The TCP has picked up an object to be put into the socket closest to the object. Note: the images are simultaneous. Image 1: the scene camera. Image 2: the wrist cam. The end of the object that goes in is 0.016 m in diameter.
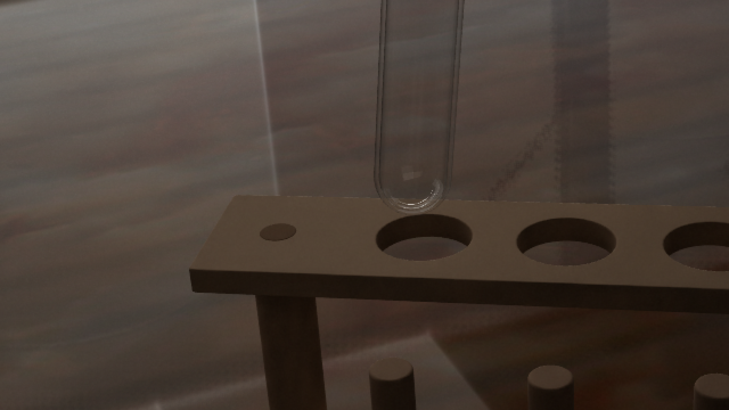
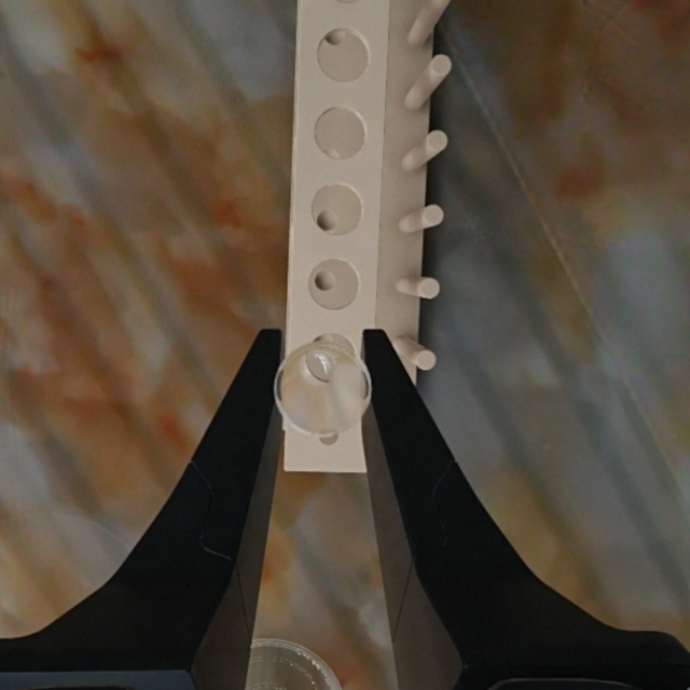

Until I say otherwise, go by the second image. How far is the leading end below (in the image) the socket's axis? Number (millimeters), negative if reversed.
3.3
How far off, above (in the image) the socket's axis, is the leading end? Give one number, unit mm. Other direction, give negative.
-3.3
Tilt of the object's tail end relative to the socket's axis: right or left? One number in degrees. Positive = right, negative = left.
-2
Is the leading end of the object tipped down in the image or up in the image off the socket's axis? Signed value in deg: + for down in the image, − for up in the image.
6
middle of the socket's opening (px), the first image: [424, 236]
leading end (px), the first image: [410, 211]
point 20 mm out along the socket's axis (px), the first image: [418, 147]
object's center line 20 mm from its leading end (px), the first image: [416, 122]
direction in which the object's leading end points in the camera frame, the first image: [-0.04, 0.90, 0.44]
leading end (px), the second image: [317, 367]
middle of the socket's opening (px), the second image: [331, 357]
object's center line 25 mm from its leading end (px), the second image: [317, 368]
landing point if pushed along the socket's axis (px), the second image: [317, 366]
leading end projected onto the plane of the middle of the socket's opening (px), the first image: [411, 223]
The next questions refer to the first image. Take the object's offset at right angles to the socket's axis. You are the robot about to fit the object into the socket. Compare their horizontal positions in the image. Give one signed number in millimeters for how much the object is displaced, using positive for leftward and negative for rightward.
+2.4 mm
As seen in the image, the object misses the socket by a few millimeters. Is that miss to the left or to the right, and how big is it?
To the left, 2.4 mm
